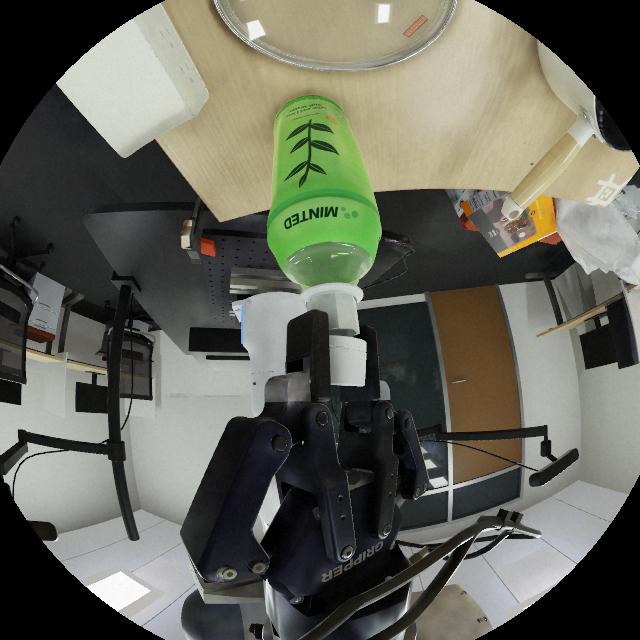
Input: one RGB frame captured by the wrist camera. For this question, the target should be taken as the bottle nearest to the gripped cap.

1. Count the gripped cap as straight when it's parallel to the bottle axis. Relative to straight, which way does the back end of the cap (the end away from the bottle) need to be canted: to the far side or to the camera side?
Camera side

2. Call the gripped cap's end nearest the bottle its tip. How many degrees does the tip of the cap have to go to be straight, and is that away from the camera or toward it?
2.4°, away from the camera

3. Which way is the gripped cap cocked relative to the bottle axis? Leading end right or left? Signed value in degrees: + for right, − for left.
8.4

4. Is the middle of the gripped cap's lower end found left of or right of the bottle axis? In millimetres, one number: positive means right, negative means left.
0
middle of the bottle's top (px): (334, 334)
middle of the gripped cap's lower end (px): (334, 340)
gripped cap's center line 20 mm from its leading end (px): (332, 383)
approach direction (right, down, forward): [-0.08, -0.95, 0.30]
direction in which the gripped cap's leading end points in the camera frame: [0.06, -0.97, 0.25]
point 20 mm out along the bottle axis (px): (338, 376)
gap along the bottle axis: 3 mm
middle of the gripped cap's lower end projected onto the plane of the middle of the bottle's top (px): (334, 335)
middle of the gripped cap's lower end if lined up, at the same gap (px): (335, 340)
